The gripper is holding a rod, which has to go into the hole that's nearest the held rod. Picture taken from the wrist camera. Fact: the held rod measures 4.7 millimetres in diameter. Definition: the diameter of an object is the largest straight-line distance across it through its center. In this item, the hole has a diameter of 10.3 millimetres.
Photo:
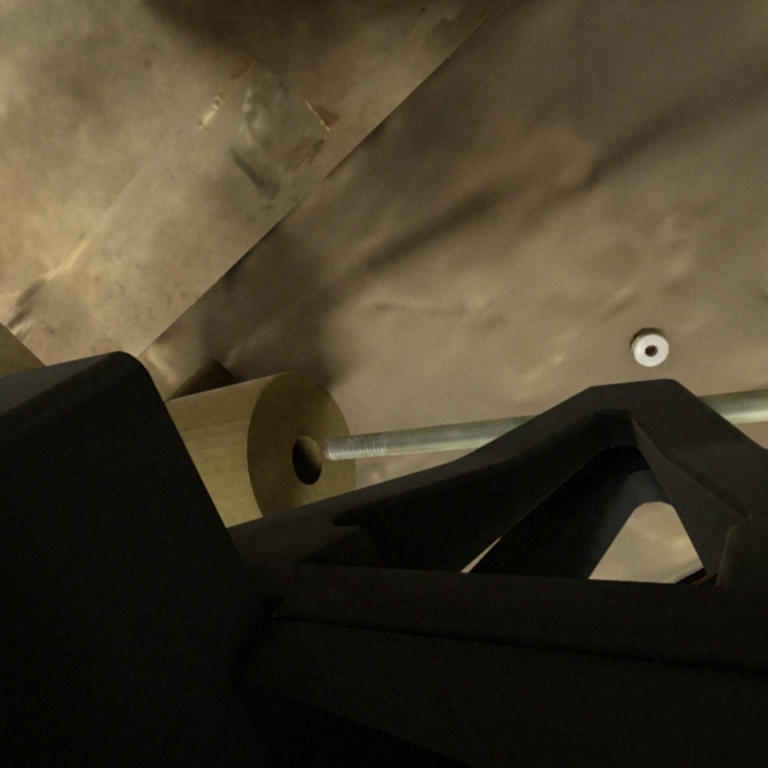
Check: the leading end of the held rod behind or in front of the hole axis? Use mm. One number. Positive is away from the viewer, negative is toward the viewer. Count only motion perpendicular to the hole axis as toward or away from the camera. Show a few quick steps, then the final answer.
Leading end at (323, 449), hole at (307, 460)
Gap along the axis ≈ 3.9 mm
Pushed straight in, it lands at (307, 452)
Its miss has a component of 1.4 px away from the viewer
Scale that way ≈ 2.86 px/mm
Offset = 1.4 / 2.86 = 0.5 mm
Answer: 0.5
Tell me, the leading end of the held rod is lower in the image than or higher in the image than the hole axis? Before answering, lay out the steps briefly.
Leading end at (323, 449), hole at (307, 460)
Gap along the axis ≈ 3.9 mm
Pushed straight in, it lands at (307, 452)
Its miss has a component of 7.7 px toward the top of the picture
Scale that way ≈ 4.82 px/mm
Offset = 7.7 / 4.82 = 1.6 mm
Answer: Higher
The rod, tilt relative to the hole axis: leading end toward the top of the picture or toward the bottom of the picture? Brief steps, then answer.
Leading end at (323, 449)
20 mm back along its center line: (408, 441)
If it were straight, that would be at (408, 436)
The difference has a component of 5.1 px toward the bottom of the picture
At about 5.26 px/mm, that's 5.1 / 5.26 = 1.0 mm
Its tail end leans asin(1.0 / 20) = 3° that way, so its leading end points toward the top of the picture
Answer: Up
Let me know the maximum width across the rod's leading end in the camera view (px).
21 px
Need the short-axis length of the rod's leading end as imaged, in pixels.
12 px
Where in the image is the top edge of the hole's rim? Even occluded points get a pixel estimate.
(303, 435)
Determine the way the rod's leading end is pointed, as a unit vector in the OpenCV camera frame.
[-0.86, 0.13, 0.49]
